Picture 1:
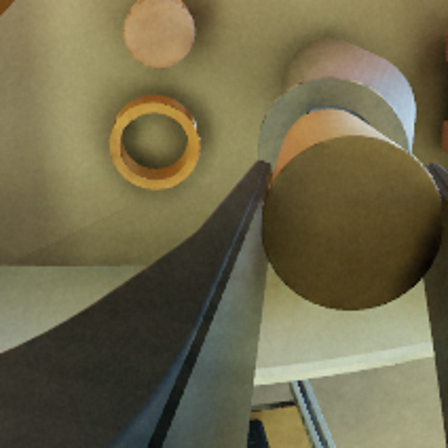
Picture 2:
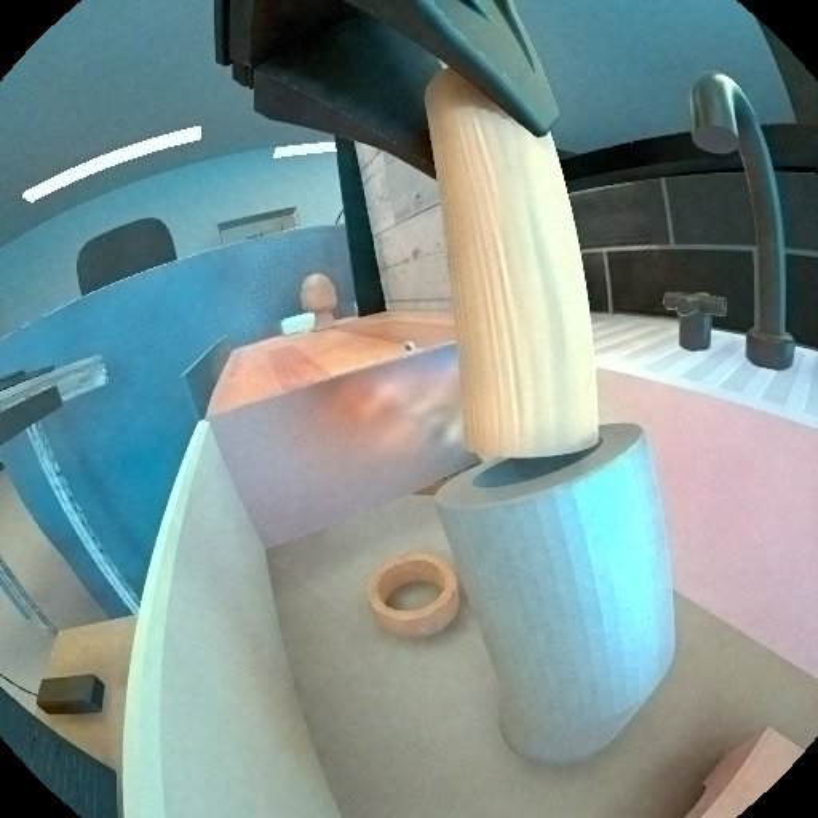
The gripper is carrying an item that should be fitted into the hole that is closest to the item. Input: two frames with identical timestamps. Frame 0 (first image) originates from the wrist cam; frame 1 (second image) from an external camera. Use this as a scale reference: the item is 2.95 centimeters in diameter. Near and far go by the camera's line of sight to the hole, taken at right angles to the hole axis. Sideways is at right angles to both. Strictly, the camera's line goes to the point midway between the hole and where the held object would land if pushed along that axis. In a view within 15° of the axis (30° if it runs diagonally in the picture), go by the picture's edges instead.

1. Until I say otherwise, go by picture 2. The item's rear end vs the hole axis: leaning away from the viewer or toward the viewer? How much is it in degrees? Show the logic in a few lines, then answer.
If it were straight, the item would be seen about 81° from end-on
It's seen about 79° from end-on
Its rear end leans 81 - 79 = 2° toward the viewer, so its leading end points away from the viewer
Answer: Toward, 2°
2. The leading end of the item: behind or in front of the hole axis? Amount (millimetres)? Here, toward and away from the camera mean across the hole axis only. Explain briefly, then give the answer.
Picture 2: leading end at (531, 441), hole at (537, 460)
Picture 1: leading end at (329, 156), hole at (332, 153)
Let g be the gap along the axis, d the offset away from picture 2's camera, and s the offset to the right in picture 2
s ≈ 0.0 mm
In picture 2 it looks 4.2 mm out along the axis: 0.98 g + 0.2 d = 4.2
In picture 1 it looks -0.3 mm across the axis (right is positive): -0.98 d + 0.19 s = -0.3
Solving: g = 4.2 mm, d = 0.3 mm
Answer: Behind, 0.3 mm
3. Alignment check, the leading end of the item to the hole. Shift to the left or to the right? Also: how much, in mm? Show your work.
Leading end at (531, 441), hole at (537, 460)
Gap along the axis ≈ 4.2 mm
Pushed straight in, it lands at (537, 459)
Its miss has a component of 0.1 px to the left
Scale that way ≈ 4.5 px/mm
Offset = 0.1 / 4.5 = 0.0 mm
Answer: 0.0 mm
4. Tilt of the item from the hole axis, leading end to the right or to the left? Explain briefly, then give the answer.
Leading end at (531, 441)
50 mm back along its center line: (507, 220)
If it were straight, that would be at (452, 238)
The difference has a component of 57.5 px to the right
At about 4.25 px/mm, that's 57.5 / 4.25 = 13.5 mm
Its rear end leans asin(13.5 / 50) = 16° that way, so its leading end points to the left
Answer: Left
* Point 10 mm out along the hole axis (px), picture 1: (327, 163)
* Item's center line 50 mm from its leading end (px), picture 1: (338, 184)
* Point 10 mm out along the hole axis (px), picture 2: (523, 416)
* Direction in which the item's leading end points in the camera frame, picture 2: [0.09, 0.99, 0.08]
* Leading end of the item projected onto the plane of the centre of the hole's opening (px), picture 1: (331, 152)
